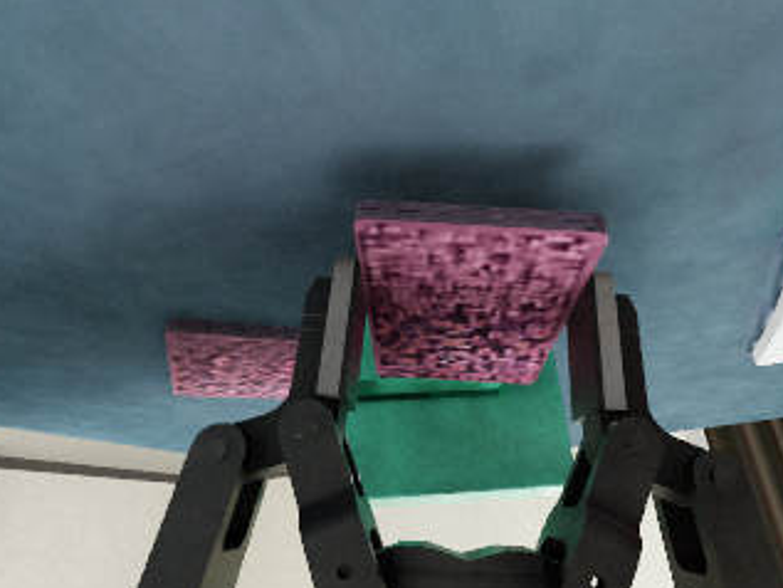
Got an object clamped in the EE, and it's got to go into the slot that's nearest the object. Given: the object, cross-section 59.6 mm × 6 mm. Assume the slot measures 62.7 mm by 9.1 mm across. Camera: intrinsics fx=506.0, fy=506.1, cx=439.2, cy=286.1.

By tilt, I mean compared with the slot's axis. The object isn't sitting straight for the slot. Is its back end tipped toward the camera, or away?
Away
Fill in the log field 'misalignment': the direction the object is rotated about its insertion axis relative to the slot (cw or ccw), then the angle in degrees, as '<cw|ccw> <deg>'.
cw 6.7
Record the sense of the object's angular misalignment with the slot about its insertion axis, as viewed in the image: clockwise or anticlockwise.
clockwise
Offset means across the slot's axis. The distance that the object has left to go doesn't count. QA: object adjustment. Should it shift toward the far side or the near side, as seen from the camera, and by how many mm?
Near side, 4 mm
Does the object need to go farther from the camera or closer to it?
Closer to the camera, by 4 mm.
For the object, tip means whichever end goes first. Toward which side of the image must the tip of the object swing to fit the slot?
Left
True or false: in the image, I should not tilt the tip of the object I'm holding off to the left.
False
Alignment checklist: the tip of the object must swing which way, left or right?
left
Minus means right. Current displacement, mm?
-7 mm
